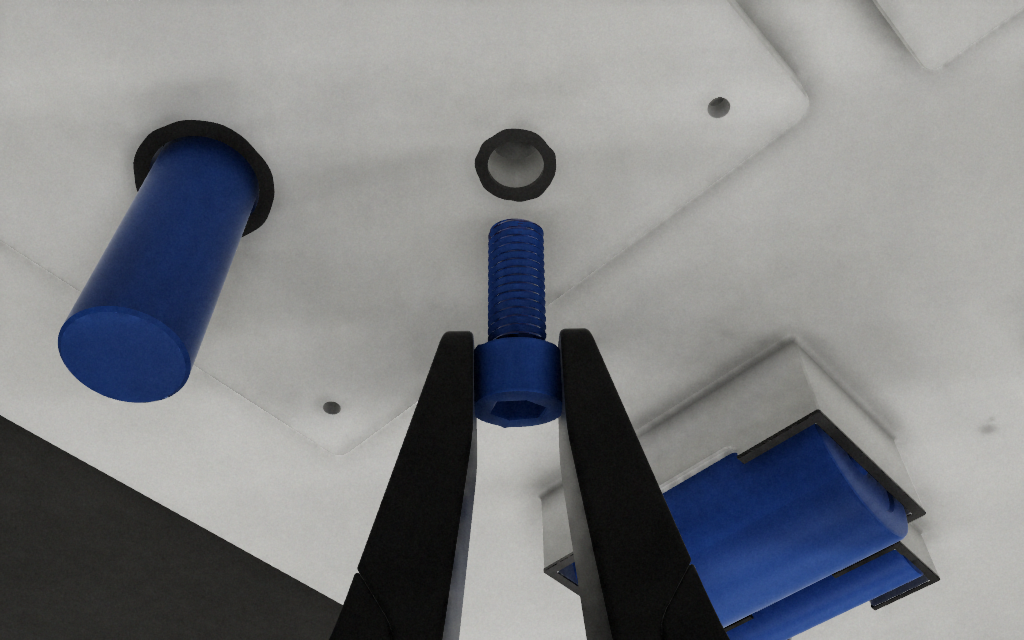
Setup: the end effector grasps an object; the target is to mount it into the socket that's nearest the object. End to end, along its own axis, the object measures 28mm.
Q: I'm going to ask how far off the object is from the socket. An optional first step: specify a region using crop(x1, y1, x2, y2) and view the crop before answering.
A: crop(330, 50, 680, 400)
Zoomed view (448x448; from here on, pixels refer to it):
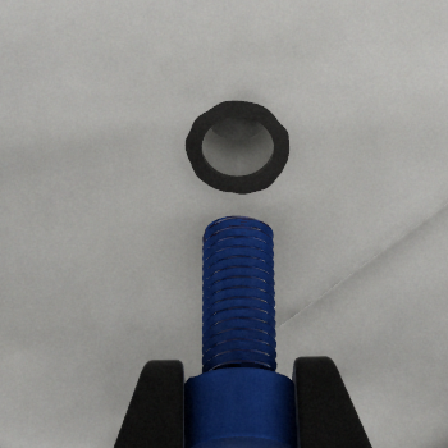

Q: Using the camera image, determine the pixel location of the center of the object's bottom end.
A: (238, 232)

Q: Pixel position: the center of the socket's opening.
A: (237, 148)

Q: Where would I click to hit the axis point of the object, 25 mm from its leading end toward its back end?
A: (240, 433)

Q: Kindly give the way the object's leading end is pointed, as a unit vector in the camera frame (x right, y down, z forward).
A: [-0.01, -0.88, 0.47]

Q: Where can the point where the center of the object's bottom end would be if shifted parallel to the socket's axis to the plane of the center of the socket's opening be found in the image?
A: (236, 166)

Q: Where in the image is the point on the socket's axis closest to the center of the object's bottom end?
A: (239, 214)

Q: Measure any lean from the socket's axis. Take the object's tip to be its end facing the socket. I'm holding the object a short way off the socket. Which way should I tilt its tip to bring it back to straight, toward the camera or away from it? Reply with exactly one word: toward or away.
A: away

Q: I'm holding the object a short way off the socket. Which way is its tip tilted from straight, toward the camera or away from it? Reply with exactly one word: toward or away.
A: toward

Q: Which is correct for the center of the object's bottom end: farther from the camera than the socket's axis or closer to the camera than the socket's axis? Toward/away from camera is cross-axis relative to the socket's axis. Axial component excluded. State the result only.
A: Farther

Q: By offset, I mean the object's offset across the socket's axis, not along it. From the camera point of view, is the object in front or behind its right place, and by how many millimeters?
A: Behind, 2 mm

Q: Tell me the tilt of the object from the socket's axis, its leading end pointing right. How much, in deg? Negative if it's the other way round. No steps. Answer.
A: +1

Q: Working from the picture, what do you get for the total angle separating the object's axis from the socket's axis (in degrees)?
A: 23°
